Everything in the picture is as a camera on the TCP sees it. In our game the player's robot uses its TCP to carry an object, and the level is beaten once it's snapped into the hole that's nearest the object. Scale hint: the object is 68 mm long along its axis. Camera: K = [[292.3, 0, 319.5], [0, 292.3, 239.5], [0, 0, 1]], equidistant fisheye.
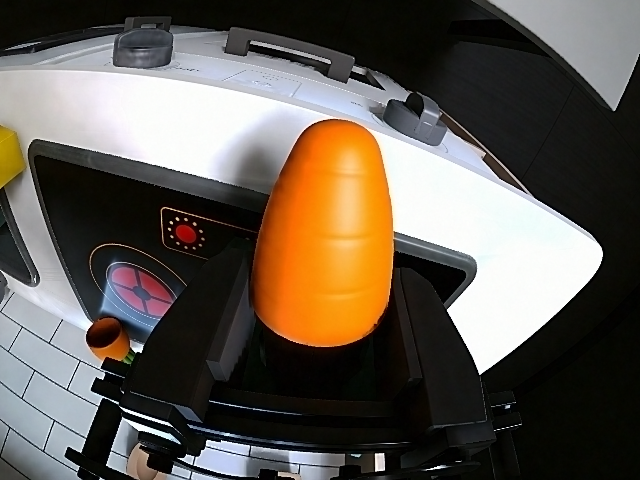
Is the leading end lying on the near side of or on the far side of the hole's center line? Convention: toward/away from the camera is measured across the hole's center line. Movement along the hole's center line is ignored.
near side

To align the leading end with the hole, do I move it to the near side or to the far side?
far side

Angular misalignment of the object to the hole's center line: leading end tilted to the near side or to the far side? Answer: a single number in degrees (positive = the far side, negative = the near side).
-7

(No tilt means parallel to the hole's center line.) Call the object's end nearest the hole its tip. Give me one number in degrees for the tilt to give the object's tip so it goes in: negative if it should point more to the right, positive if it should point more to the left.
-4°

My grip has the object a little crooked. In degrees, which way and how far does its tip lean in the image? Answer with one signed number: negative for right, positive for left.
4°

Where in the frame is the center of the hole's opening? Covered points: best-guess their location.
(314, 340)

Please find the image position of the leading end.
(312, 340)

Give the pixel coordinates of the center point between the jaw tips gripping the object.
(318, 287)

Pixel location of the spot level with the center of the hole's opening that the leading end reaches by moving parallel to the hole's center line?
(312, 346)

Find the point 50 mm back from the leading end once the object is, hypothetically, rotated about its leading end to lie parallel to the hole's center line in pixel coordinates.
(315, 211)
